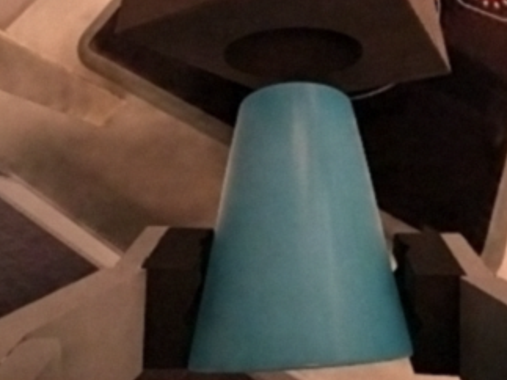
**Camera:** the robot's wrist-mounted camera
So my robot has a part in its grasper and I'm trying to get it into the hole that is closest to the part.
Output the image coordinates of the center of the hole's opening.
(293, 57)
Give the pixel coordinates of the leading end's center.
(295, 110)
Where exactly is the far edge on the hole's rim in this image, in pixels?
(294, 78)
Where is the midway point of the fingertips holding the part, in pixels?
(303, 257)
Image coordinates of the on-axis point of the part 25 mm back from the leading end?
(298, 206)
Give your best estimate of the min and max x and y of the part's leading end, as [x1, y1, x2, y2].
[239, 81, 351, 133]
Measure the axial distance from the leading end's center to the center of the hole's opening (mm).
14.3
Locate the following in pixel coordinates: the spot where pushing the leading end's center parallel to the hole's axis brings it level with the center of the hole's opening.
(294, 62)
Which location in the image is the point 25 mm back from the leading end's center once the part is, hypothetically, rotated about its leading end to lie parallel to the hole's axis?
(299, 209)
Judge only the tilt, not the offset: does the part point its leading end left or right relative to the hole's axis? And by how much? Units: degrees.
0 deg
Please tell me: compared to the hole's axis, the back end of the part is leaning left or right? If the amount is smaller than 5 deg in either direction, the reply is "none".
none
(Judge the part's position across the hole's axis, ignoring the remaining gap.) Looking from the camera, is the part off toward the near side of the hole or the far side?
Far side
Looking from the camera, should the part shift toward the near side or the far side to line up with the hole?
Near side
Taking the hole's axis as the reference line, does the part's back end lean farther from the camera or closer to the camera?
closer
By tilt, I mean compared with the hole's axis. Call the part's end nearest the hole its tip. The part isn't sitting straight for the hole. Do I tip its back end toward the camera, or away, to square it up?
Away
